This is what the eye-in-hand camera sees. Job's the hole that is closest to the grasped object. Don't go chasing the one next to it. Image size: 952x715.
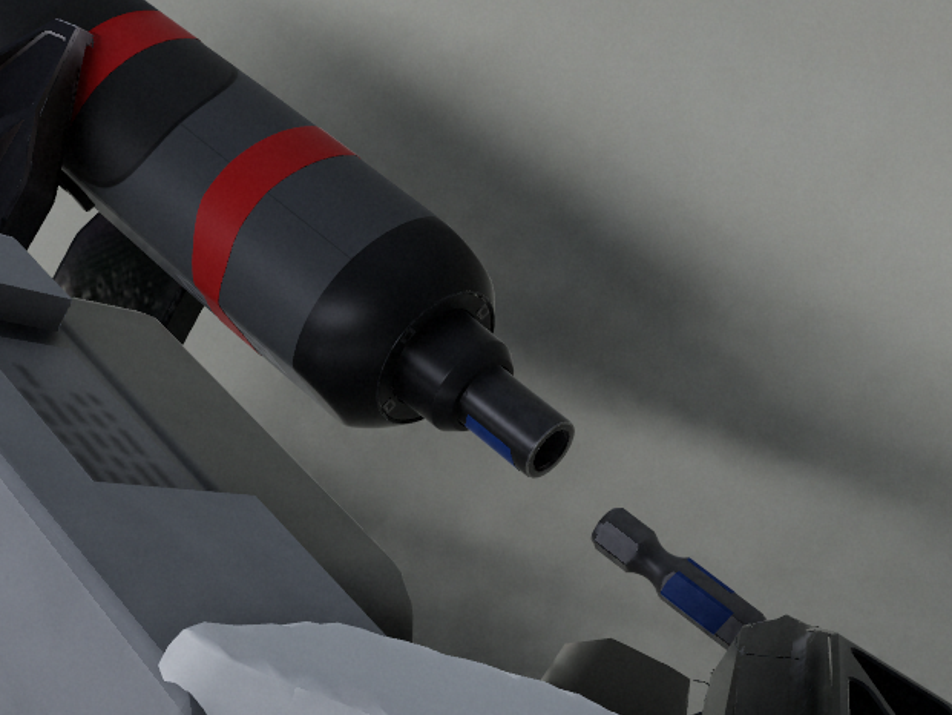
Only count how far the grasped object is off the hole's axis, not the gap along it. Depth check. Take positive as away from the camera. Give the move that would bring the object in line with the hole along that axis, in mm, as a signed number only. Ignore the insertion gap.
+3.1
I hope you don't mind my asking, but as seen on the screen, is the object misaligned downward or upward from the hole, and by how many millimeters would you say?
Downward, 3.4 mm
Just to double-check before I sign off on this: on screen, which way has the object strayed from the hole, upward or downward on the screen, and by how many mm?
Downward, 3.4 mm
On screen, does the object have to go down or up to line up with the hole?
Up
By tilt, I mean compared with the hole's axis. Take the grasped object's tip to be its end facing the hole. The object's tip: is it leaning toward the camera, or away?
toward
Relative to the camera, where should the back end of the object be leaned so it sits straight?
Toward the camera
